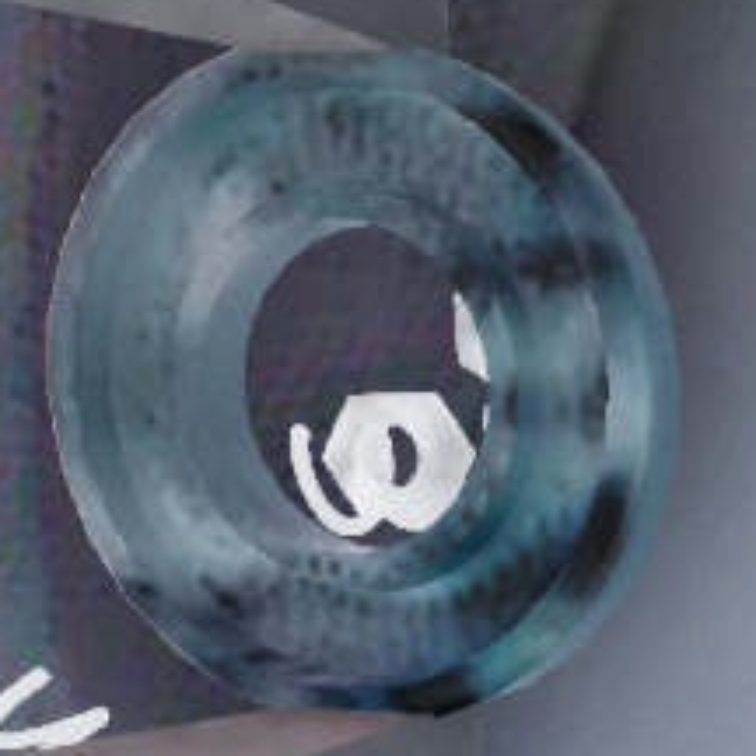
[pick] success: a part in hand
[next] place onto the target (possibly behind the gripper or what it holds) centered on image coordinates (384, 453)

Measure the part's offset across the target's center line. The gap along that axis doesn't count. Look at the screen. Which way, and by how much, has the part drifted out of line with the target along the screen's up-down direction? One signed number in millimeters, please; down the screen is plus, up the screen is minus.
-5 mm

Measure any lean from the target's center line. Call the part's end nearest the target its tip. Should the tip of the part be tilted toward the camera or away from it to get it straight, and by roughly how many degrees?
Away from the camera, 9.2°

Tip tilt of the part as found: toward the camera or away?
As found, the tip is tilted 9.2° toward the camera.

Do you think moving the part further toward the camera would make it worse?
Yes

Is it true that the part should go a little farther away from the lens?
Yes

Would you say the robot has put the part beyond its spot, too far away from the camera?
No
